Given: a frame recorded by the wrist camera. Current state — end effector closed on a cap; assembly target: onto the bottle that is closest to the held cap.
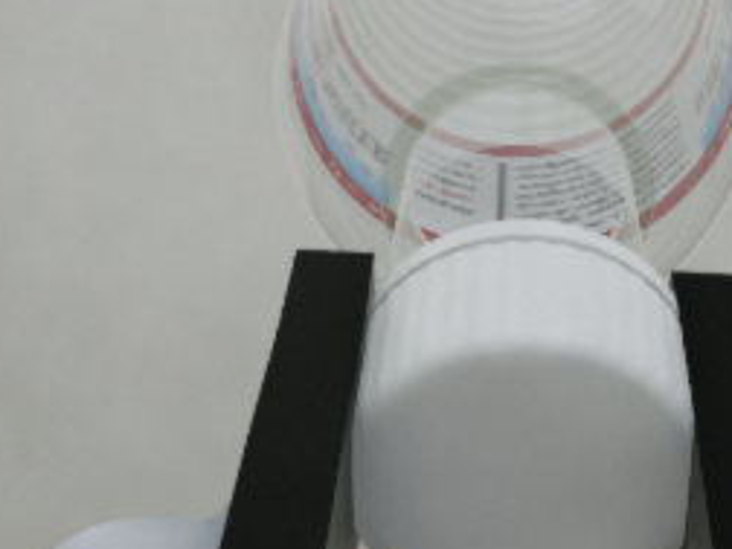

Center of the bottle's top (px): (517, 196)
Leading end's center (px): (523, 359)
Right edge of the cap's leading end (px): (690, 361)
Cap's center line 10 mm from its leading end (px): (523, 444)
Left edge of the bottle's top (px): (377, 195)
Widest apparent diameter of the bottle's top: 276 px
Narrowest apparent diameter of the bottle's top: 251 px
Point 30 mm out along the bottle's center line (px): (515, 359)
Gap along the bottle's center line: 0.0298 m
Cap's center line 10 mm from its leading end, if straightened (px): (523, 434)
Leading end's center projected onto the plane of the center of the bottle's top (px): (523, 197)
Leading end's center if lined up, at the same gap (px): (515, 358)

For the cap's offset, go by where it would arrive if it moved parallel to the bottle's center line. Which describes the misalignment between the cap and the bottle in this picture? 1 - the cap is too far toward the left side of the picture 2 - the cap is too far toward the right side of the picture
2

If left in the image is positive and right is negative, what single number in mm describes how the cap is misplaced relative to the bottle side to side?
-0.7 mm

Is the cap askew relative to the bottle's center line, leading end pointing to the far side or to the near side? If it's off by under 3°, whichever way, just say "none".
Near side

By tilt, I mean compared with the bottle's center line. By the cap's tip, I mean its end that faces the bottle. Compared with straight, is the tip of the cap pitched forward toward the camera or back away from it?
The tip is pitched forward toward the camera.

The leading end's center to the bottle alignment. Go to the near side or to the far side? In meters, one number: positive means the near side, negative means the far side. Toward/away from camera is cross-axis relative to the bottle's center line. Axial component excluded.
0.0001
